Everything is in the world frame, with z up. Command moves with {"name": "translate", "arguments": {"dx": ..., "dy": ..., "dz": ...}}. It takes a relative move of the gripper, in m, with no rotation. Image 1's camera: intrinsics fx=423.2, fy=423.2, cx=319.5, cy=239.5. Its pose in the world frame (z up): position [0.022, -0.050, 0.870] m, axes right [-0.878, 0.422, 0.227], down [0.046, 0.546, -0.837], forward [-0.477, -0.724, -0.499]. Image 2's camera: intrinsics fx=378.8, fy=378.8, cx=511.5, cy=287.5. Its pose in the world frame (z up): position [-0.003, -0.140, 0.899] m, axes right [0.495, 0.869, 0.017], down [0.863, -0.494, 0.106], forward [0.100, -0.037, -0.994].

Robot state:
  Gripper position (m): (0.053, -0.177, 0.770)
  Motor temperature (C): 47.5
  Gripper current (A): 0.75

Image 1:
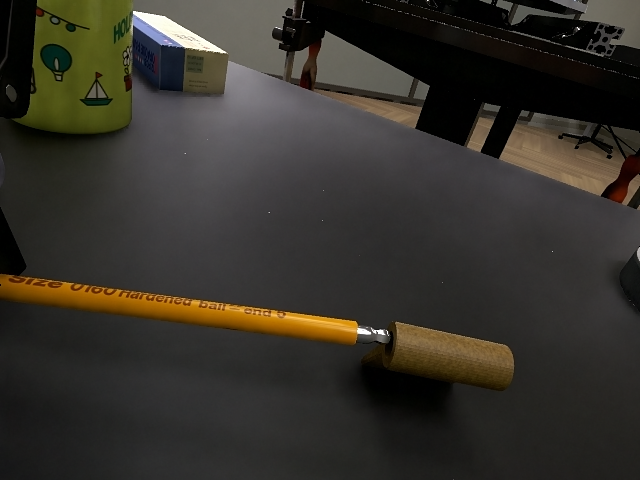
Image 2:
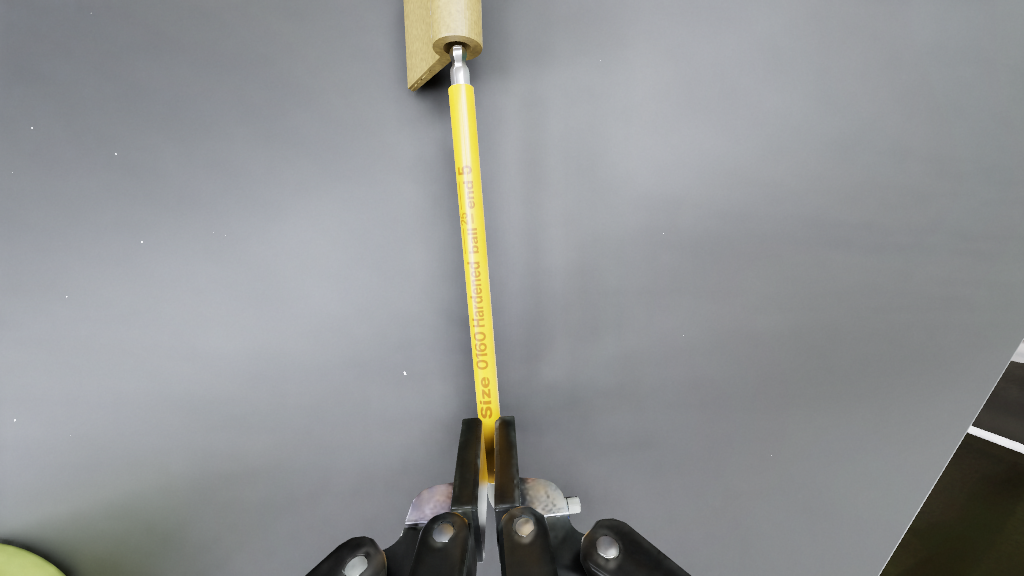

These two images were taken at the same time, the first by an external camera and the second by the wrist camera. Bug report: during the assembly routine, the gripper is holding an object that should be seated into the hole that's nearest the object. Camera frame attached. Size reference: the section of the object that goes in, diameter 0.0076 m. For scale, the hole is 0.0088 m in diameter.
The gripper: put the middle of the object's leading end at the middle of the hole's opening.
{"name": "translate", "arguments": {"dx": -0.001, "dy": 0.000, "dz": -0.003}}
